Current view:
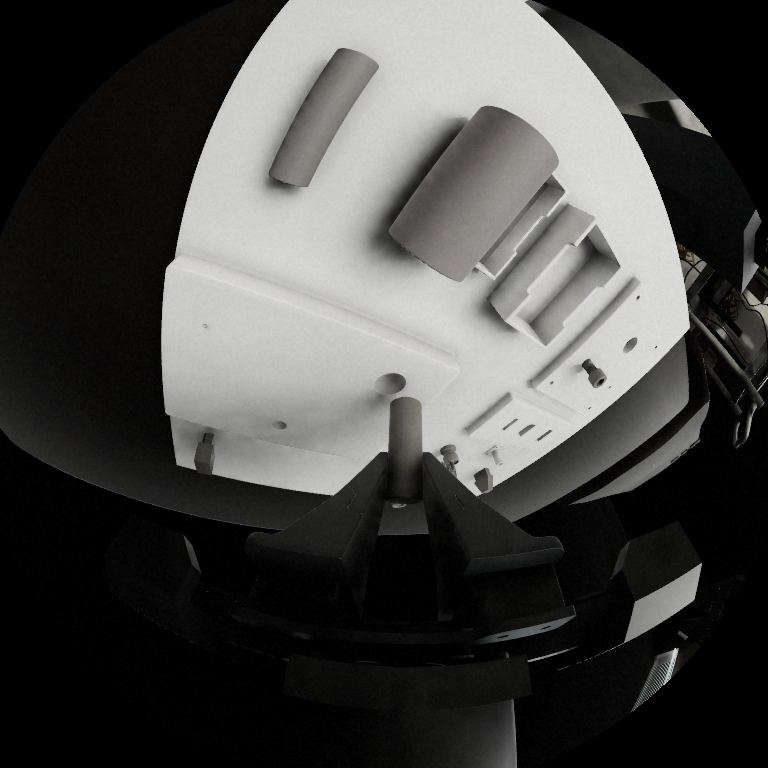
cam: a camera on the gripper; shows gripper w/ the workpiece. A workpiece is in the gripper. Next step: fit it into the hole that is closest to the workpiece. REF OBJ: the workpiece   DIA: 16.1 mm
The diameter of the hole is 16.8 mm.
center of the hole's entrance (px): (390,384)
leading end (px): (405,404)
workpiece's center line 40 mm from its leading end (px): (404,481)
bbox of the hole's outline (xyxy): [374, 373, 405, 394]
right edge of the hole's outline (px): (405,381)
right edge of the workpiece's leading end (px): (421,403)
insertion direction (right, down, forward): [-0.13, -0.74, 0.66]
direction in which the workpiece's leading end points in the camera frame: [0.04, -0.82, 0.57]
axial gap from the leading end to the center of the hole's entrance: 0.012 m
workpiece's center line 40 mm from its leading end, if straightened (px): (422,476)
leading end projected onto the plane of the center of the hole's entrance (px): (401,386)
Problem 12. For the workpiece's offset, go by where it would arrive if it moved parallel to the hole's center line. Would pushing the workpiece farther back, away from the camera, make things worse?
Yes
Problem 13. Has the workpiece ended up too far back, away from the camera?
Yes
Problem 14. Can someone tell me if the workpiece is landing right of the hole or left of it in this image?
It's landing right of it.
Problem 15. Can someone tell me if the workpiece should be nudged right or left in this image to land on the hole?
It should be nudged left.
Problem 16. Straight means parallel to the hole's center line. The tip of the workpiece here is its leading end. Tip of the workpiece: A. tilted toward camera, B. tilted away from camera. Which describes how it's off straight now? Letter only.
A
